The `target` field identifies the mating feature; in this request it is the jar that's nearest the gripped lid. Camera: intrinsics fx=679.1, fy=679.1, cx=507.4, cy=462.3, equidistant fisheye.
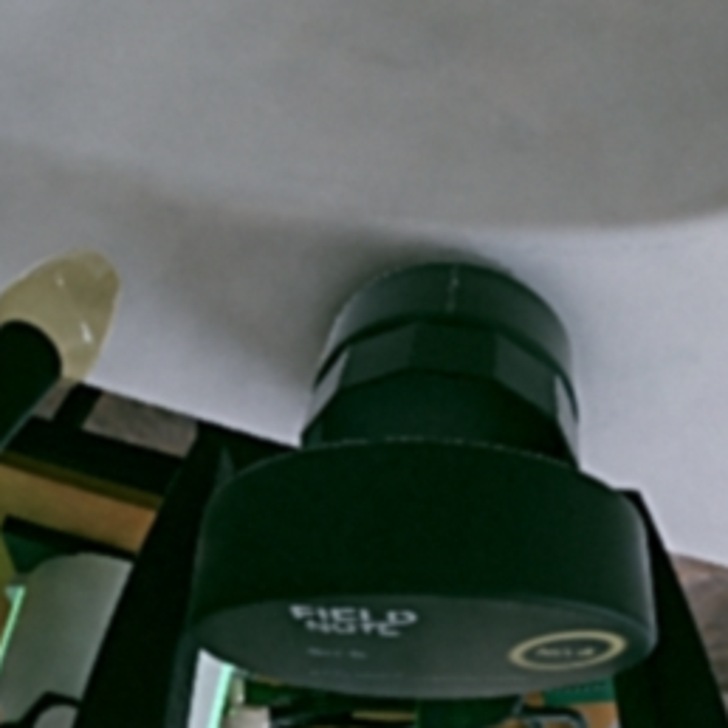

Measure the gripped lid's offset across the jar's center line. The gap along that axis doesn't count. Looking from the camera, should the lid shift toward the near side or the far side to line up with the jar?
Far side
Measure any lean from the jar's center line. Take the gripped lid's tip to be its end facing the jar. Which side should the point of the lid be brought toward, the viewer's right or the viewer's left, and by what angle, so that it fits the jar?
The viewer's right, 5°
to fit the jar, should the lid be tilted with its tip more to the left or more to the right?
right
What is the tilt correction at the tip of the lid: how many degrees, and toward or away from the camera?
14° away from the camera
